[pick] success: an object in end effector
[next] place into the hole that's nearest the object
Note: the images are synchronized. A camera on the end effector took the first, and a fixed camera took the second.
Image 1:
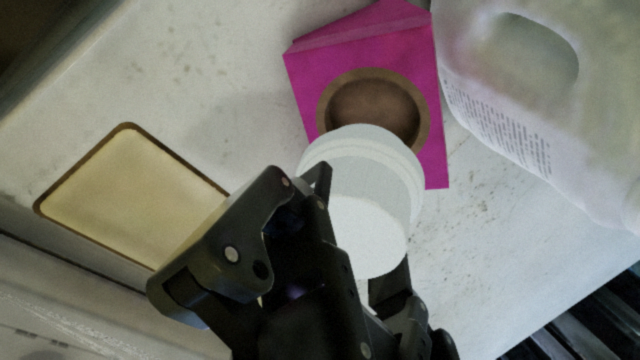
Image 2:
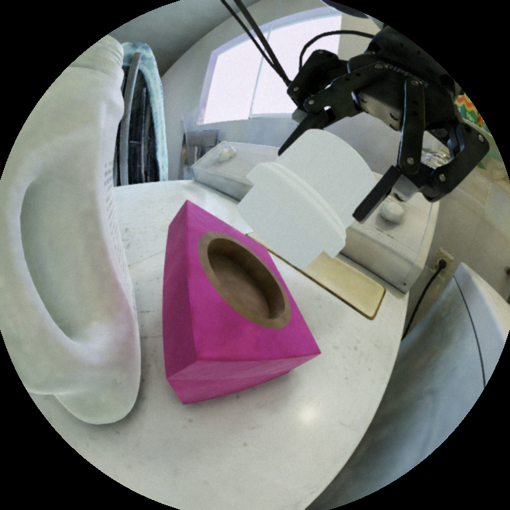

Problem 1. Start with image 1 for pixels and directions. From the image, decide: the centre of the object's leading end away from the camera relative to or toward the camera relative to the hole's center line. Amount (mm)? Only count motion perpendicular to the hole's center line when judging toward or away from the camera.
16.8 mm away
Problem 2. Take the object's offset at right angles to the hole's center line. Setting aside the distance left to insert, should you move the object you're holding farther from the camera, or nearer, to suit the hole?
Nearer
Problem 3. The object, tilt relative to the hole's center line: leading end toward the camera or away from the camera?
toward
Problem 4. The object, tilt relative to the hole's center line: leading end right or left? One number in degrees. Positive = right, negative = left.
-1
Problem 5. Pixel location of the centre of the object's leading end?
(363, 165)
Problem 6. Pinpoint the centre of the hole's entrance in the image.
(371, 123)
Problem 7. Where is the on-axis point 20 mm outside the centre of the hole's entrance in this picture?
(366, 138)
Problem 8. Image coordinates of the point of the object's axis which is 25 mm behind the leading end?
(357, 190)
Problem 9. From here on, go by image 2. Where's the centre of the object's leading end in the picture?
(272, 235)
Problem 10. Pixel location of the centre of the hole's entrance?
(249, 275)
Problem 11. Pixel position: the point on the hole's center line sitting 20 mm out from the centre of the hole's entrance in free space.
(273, 252)
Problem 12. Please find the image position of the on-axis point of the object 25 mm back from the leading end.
(299, 206)
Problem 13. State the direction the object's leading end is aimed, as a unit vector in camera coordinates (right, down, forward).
[-0.66, 0.69, 0.30]
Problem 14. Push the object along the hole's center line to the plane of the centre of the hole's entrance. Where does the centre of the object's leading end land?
(248, 259)
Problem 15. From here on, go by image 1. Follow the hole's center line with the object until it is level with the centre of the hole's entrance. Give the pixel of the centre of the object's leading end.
(368, 146)
